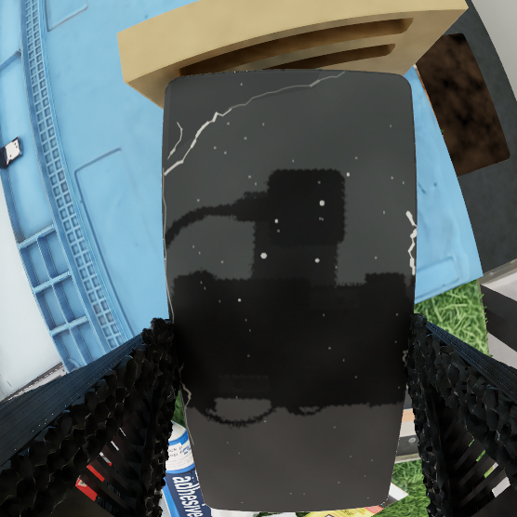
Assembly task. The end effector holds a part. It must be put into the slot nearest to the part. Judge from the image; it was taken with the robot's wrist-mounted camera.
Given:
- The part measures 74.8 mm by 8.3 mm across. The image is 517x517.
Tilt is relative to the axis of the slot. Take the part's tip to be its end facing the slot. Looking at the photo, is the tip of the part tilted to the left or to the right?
To the right.
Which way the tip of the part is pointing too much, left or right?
It points too much to the right.
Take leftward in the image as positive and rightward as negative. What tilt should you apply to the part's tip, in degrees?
14°
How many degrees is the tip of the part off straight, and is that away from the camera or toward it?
3°, away from the camera
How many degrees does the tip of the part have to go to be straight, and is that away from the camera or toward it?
3°, toward the camera
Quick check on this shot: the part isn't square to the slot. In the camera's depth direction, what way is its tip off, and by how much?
Away from the camera, 3°
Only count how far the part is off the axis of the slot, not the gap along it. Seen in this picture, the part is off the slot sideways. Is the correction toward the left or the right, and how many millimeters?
Toward the right, 5.6 mm
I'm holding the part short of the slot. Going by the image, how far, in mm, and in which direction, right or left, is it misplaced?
5.6 mm, left
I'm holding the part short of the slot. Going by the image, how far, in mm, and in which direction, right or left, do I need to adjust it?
5.6 mm, right
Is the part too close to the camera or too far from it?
Too close
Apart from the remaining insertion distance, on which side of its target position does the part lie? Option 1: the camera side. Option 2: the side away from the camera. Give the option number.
1
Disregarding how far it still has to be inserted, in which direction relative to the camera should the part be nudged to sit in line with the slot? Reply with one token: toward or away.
away
